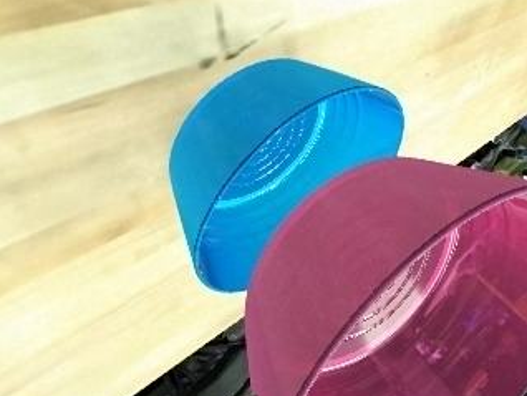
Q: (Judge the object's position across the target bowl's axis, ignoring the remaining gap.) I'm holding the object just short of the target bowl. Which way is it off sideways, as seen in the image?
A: Left.

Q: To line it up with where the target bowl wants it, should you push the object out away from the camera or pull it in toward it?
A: Push out

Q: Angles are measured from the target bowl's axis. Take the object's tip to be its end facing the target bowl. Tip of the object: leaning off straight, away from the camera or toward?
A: Away
